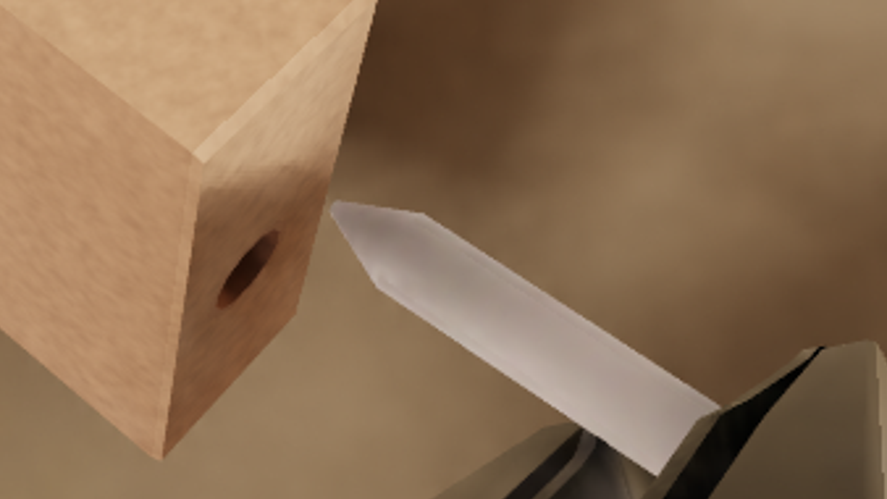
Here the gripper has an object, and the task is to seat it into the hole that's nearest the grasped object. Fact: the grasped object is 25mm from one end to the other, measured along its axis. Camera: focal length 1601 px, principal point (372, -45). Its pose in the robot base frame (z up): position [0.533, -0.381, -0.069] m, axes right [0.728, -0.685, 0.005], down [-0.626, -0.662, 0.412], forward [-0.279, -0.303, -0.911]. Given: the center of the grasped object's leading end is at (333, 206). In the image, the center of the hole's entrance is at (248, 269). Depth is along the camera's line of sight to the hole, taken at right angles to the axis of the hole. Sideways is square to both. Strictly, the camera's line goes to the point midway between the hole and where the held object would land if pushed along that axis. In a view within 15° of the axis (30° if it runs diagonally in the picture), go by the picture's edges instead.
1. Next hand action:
Swing the object's rear end 3° down in the image and 4° away from the camera, pivoting on its leading end. Shift the object 5.1 mm down in the image and 3.0 mm away from the camera. Then slide it straight in.
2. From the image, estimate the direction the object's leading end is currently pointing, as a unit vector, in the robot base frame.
[-0.39, 0.77, -0.51]
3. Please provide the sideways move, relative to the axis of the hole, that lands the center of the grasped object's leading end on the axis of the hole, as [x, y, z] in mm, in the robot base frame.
[-5.6, -2.0, 0.2]
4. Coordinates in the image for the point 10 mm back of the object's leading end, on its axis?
(500, 316)
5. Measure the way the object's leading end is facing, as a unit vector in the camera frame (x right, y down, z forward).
[-0.81, -0.48, 0.34]
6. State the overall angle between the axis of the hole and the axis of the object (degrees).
5
